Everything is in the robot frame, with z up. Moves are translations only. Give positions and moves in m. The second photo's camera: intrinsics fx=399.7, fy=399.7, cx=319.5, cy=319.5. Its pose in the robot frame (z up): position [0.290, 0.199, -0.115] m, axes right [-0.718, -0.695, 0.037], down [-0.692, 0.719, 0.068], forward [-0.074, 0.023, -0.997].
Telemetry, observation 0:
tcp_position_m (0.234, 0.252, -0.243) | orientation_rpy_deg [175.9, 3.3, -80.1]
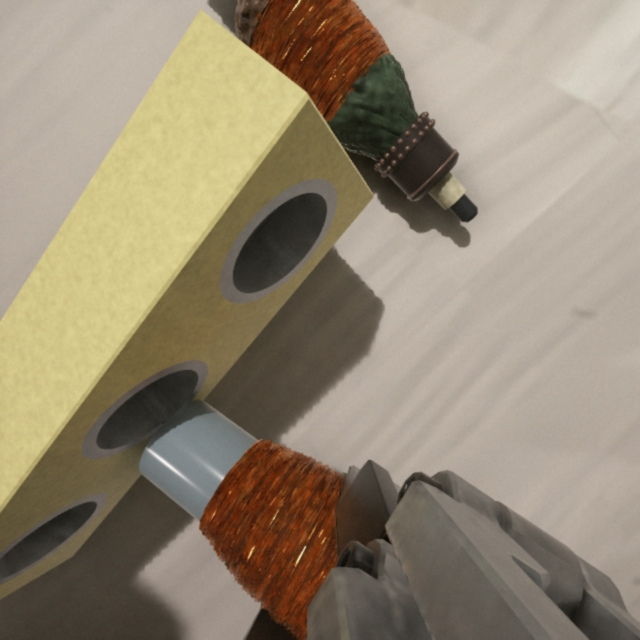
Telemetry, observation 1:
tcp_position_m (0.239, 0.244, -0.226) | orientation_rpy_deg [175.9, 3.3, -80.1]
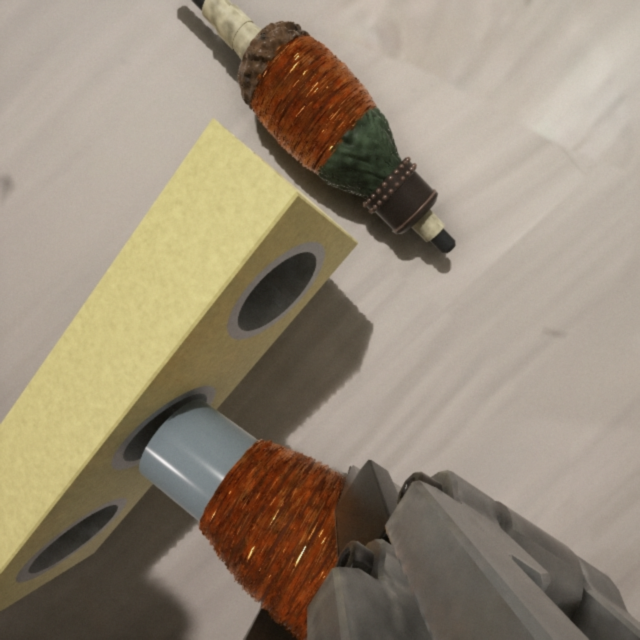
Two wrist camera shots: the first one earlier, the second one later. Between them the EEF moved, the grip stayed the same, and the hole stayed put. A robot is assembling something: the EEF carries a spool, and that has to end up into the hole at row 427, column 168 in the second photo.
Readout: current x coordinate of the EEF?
0.239
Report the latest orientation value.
[175.9, 3.3, -80.1]
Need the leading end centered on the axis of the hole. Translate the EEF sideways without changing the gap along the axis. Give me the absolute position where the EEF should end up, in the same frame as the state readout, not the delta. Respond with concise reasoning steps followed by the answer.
Now at (0.239, 0.244, -0.226)
Move by (0.000, 0.000, -0.001)
x: 0.239 + 0.000 = 0.239
y: 0.244 + 0.000 = 0.244
z: -0.226 - 0.001 = -0.227
=> (0.239, 0.244, -0.227)
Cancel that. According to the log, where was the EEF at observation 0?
(0.234, 0.252, -0.243)
